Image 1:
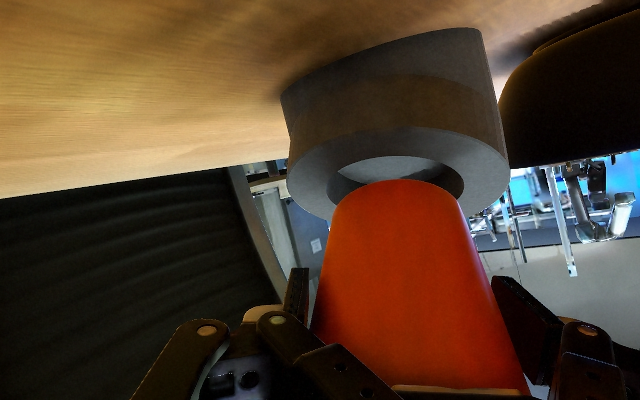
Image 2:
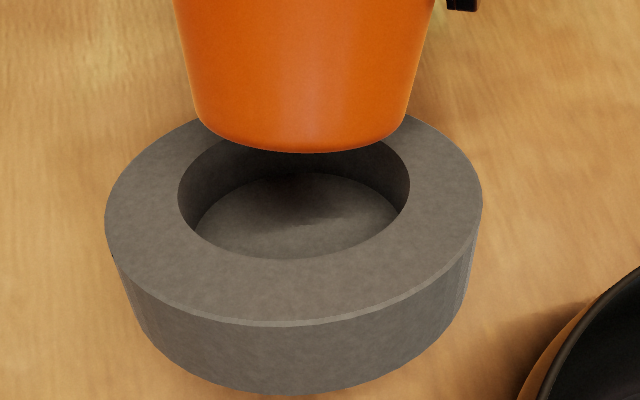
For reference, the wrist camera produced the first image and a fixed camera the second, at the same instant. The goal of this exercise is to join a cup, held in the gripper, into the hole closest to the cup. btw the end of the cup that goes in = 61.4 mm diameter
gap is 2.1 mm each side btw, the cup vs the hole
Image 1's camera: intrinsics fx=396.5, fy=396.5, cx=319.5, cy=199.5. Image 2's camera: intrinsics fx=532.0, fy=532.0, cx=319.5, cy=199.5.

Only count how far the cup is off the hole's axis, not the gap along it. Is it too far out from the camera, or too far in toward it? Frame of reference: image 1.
Too far in toward the camera, 7.7 mm.

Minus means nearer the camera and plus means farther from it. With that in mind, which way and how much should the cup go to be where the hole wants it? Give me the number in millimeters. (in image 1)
+7.7 mm

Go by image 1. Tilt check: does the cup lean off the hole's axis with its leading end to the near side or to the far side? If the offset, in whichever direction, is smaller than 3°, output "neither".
far side

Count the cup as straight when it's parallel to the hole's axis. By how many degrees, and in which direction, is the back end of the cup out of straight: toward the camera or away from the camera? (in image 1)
11°, toward the camera

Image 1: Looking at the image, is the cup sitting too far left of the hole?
No

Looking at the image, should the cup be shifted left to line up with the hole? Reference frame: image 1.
Yes

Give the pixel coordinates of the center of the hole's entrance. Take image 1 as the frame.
(392, 192)

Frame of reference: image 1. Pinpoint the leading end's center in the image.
(395, 214)

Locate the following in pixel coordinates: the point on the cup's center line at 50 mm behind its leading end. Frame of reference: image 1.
(402, 323)

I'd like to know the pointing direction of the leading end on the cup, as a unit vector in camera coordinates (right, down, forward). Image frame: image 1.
[0.05, -0.80, 0.59]

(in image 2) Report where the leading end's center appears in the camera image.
(300, 118)

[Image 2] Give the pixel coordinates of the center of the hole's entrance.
(293, 179)

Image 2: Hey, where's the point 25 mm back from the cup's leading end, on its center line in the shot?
(302, 25)

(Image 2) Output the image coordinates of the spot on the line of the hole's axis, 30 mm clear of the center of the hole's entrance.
(285, 81)

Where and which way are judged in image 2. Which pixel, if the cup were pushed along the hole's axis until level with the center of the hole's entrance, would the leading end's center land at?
(303, 164)

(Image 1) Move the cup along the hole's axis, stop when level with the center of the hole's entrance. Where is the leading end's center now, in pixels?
(394, 184)

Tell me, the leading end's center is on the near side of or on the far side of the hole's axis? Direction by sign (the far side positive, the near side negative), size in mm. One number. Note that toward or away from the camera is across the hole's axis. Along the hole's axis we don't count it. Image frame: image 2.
7.1

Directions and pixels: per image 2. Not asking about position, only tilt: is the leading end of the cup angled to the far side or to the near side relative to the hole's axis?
near side

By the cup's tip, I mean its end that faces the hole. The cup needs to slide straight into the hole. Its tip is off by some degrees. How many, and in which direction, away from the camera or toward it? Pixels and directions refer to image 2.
9 degrees, toward the camera.
